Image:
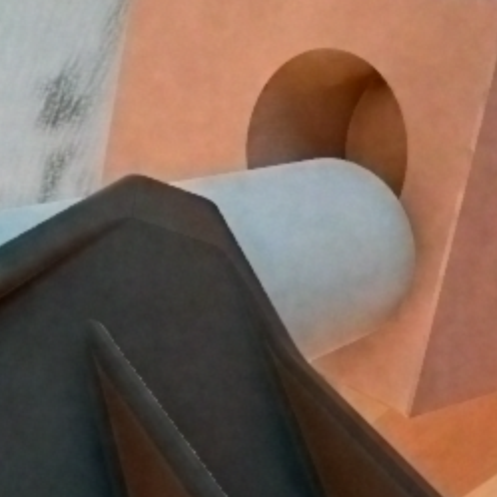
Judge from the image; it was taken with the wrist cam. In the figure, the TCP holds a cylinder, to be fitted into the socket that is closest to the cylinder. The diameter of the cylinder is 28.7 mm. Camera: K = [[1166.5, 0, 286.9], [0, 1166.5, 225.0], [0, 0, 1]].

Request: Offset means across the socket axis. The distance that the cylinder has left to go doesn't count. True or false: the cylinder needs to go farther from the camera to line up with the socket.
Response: True
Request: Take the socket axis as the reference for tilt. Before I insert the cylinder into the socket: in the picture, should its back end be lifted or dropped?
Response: Lifted
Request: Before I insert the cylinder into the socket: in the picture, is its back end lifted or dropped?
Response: Dropped
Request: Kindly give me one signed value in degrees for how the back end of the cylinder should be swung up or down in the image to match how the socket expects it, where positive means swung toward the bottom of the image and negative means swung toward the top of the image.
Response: -5°
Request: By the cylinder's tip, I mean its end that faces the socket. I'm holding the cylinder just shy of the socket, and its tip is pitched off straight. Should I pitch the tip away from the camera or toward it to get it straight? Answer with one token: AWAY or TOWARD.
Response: TOWARD
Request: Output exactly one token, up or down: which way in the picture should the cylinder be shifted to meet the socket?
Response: up
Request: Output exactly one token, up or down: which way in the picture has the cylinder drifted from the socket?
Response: down
